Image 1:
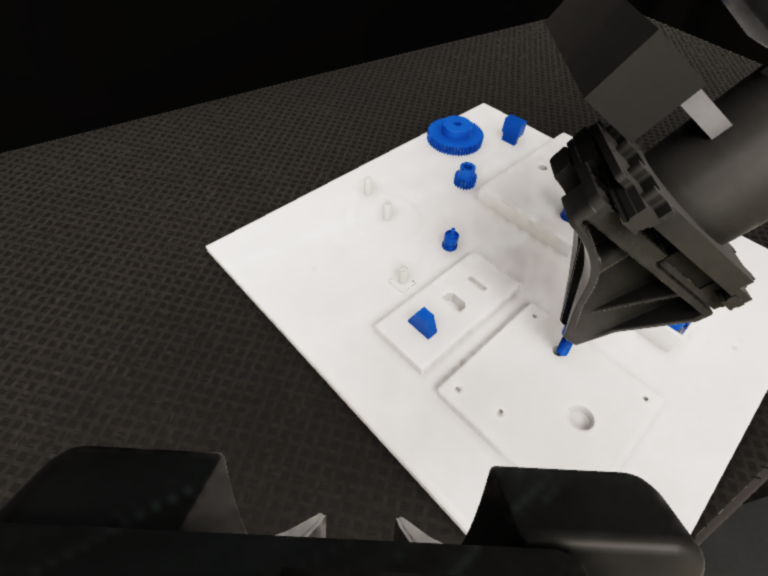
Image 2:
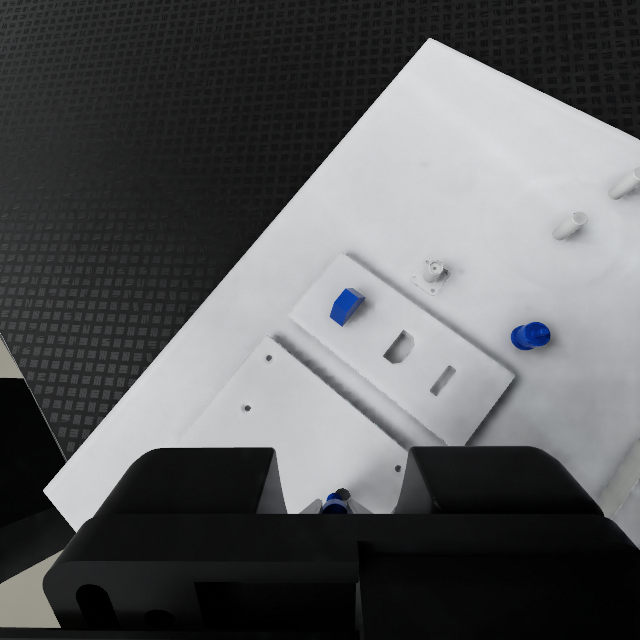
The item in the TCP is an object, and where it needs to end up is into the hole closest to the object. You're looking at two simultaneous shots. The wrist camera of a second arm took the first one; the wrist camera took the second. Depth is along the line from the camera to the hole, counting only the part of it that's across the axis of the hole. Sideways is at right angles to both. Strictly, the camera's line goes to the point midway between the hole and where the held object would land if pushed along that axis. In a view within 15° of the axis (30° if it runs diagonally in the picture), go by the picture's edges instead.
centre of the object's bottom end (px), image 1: (562, 351)
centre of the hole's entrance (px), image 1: (558, 350)
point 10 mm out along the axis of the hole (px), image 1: (563, 343)
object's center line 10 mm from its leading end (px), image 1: (566, 343)
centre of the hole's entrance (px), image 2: (342, 497)
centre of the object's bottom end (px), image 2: (334, 501)
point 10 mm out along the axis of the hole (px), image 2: (341, 504)
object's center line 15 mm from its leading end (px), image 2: (334, 510)
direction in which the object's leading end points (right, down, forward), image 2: [0.03, 0.25, 0.97]
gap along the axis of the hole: 5.3 mm
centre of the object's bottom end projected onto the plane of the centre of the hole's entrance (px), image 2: (335, 497)
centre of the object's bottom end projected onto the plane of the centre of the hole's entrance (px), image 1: (559, 355)

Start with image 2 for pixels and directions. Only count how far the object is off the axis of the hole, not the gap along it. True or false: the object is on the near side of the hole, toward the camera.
False

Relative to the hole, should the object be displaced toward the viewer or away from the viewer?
Toward the viewer

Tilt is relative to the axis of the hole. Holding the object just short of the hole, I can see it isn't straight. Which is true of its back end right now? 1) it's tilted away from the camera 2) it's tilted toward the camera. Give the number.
2

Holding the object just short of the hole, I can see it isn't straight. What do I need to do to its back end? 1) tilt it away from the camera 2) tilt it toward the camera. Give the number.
1

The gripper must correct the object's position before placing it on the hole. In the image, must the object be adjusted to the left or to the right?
To the right

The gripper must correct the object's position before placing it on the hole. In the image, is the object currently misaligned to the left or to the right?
To the left

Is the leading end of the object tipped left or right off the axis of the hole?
left

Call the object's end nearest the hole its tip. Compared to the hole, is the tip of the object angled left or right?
Left.

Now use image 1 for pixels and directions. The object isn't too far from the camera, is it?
No, it isn't.

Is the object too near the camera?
Yes
